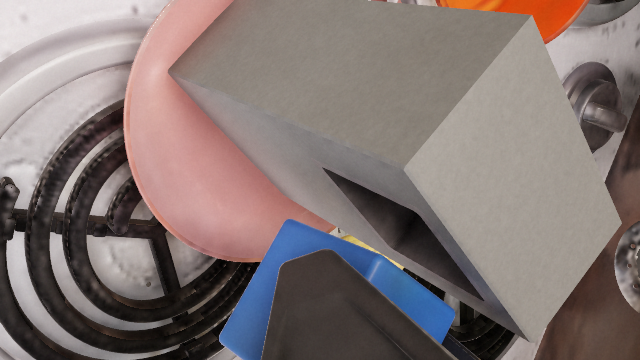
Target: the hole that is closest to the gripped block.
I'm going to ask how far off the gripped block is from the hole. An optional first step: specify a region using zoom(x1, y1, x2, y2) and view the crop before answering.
zoom(190, 30, 520, 360)
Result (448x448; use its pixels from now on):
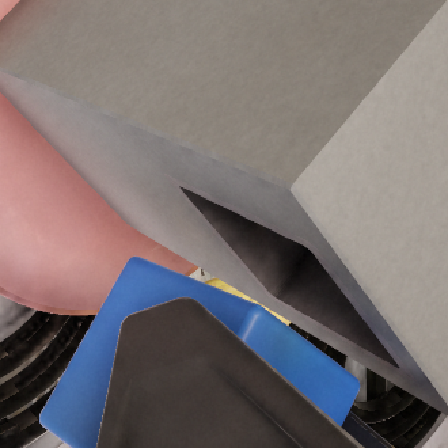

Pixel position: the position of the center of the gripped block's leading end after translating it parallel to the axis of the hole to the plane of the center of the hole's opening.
(284, 269)

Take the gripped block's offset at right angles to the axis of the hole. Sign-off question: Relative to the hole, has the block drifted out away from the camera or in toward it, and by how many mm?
In toward the camera, 2 mm

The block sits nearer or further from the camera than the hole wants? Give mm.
Nearer, 2 mm.

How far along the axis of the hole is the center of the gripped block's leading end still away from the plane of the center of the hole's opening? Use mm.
9 mm

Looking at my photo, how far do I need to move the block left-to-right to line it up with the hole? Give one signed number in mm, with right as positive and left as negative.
+1 mm

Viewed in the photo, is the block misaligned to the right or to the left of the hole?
Left

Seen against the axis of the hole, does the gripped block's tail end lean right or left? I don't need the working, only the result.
right

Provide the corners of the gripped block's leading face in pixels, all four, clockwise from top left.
(129, 250), (261, 303), (366, 383), (236, 325)

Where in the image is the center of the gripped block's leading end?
(246, 316)

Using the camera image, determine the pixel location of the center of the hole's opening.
(287, 275)

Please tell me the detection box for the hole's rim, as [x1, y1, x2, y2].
[176, 184, 402, 370]

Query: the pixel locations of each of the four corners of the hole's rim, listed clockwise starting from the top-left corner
(176, 184), (309, 248), (402, 370), (271, 295)

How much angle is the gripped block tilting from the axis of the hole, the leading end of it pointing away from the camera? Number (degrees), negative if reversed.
-1
